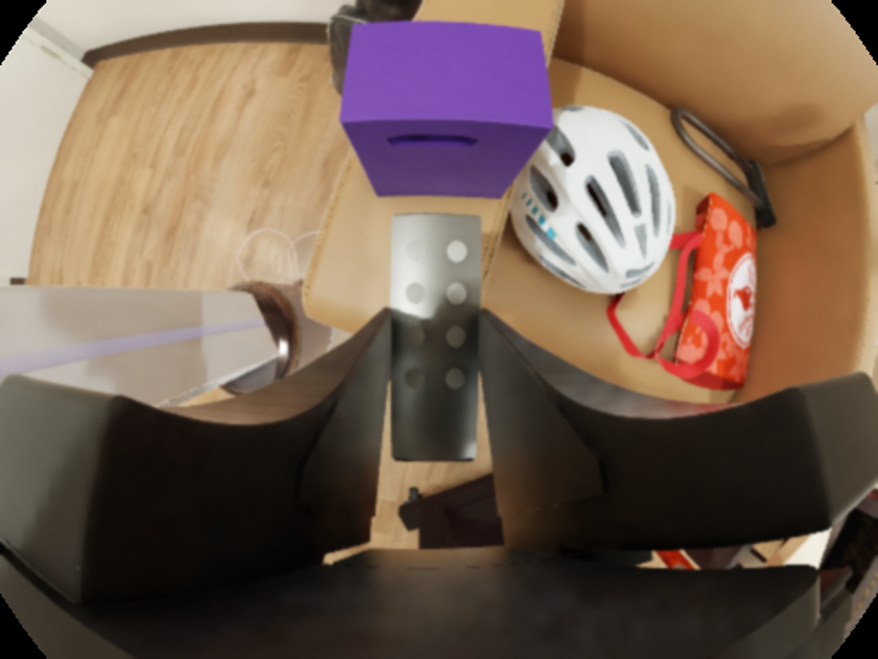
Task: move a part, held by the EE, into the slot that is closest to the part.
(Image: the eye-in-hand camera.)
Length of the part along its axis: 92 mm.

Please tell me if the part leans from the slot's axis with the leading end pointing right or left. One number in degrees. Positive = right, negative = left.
0

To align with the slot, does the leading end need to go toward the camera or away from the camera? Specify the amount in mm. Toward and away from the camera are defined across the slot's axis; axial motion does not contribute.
toward, 4.8 mm

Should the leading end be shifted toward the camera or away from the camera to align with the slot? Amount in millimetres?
toward, 4.8 mm

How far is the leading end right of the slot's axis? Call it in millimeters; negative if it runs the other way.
+2.0
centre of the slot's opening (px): (432, 140)
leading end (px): (436, 215)
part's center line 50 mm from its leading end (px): (434, 352)
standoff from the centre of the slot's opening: 28.4 mm
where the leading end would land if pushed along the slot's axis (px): (437, 145)
